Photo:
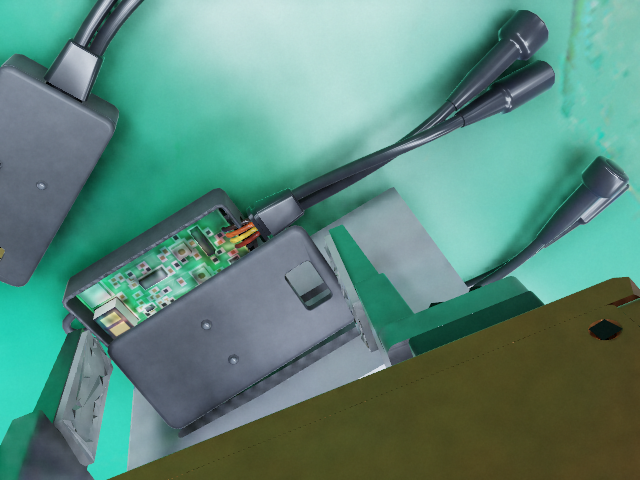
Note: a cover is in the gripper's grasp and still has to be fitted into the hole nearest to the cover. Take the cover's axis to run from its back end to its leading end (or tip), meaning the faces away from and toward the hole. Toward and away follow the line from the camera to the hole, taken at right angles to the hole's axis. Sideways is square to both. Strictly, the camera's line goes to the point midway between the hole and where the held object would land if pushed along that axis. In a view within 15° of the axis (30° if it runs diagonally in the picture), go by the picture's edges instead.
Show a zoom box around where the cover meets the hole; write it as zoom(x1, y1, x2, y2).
zoom(130, 140, 470, 480)
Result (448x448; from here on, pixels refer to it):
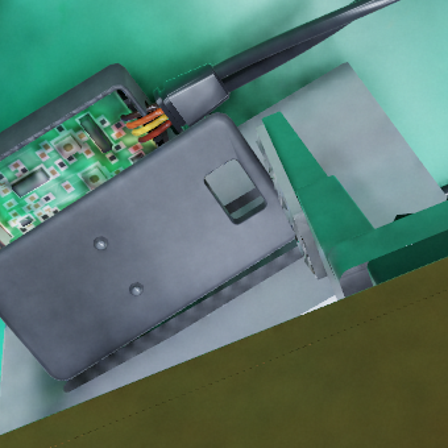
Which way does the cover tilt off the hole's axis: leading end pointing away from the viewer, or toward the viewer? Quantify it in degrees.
13° toward
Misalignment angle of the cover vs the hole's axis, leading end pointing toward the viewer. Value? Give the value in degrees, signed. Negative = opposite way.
13
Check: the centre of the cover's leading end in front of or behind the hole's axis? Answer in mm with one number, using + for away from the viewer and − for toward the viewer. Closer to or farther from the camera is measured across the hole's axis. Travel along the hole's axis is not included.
1
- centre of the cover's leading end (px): (181, 309)
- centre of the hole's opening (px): (188, 317)
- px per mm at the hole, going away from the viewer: 2.7
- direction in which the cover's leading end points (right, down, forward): [0.53, 0.79, 0.30]
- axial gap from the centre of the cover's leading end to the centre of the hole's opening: 3 mm
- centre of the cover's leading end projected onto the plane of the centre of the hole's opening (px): (187, 316)
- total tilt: 14°
